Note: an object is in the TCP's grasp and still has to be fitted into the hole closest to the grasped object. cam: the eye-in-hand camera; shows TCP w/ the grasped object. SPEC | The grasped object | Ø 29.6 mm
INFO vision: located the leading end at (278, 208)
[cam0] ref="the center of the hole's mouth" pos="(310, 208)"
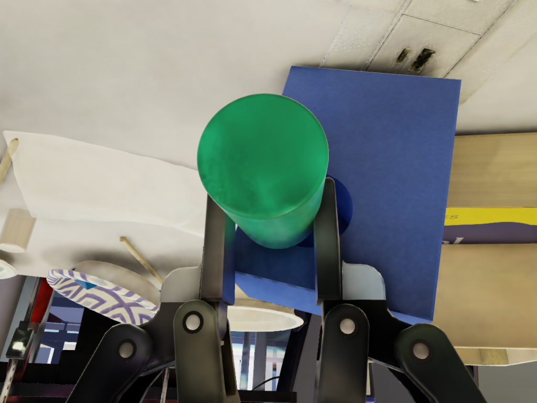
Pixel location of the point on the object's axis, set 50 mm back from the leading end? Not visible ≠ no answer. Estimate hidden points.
(264, 166)

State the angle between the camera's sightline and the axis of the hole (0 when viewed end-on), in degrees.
25.8 degrees

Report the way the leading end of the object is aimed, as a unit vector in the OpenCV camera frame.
[0.09, 0.22, 0.97]

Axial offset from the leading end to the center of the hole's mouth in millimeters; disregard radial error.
6.0 mm

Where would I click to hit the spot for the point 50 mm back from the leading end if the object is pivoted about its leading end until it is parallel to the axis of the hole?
(247, 125)

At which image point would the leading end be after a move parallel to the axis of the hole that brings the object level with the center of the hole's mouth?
(280, 215)

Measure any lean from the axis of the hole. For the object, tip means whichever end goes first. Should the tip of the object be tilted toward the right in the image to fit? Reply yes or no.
yes

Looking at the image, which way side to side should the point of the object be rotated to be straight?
Right

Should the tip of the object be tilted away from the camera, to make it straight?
No
